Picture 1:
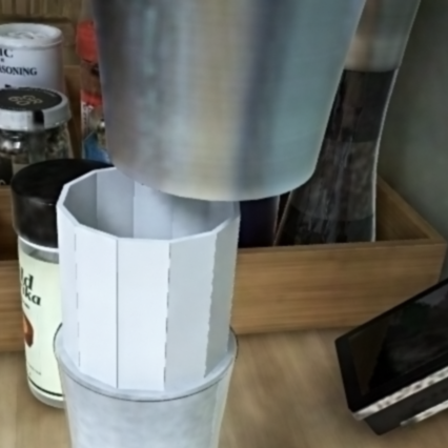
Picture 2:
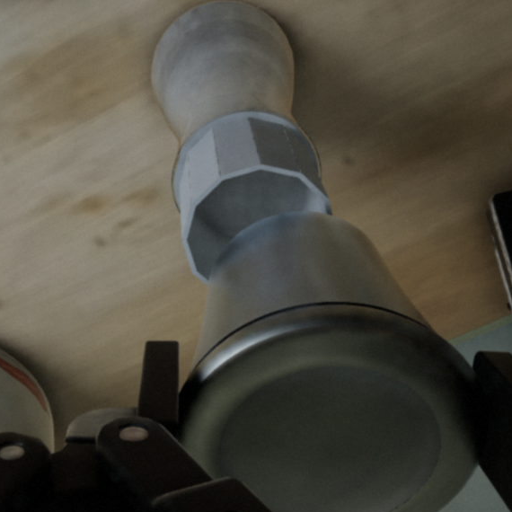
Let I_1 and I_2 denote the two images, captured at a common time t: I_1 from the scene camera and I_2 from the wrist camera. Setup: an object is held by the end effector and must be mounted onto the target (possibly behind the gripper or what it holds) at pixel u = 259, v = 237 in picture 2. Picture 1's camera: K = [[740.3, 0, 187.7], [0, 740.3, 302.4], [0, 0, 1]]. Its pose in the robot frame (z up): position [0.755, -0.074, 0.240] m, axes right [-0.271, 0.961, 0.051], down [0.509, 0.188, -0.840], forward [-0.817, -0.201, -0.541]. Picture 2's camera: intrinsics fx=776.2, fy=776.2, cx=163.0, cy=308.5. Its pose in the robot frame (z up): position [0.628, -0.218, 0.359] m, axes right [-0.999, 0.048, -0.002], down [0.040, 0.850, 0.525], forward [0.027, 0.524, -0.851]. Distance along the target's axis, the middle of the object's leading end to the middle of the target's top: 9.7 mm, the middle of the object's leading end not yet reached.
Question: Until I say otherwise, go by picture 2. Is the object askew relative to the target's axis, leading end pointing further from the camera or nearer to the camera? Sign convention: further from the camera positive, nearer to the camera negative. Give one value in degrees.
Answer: -1
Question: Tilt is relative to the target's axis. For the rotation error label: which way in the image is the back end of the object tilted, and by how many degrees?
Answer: Left, 3°
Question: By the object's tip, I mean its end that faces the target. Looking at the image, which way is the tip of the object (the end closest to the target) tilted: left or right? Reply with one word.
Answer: right
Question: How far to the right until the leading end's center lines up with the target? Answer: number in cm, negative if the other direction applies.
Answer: -0.61
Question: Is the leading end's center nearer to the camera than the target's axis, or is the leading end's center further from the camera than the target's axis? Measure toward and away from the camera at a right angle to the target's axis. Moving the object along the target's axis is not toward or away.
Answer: further
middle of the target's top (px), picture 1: (150, 199)
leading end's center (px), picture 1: (211, 152)
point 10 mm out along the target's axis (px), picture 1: (151, 158)
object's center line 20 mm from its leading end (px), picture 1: (219, 65)
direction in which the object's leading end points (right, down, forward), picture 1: [-0.07, 0.81, 0.58]
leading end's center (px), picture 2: (296, 290)
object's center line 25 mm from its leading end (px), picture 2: (306, 344)
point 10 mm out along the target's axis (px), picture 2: (263, 254)
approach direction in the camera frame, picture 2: [0.00, -0.52, 0.85]
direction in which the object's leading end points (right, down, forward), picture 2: [0.04, -0.55, 0.84]
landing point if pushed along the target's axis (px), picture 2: (291, 272)
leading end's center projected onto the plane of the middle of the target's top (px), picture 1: (208, 191)
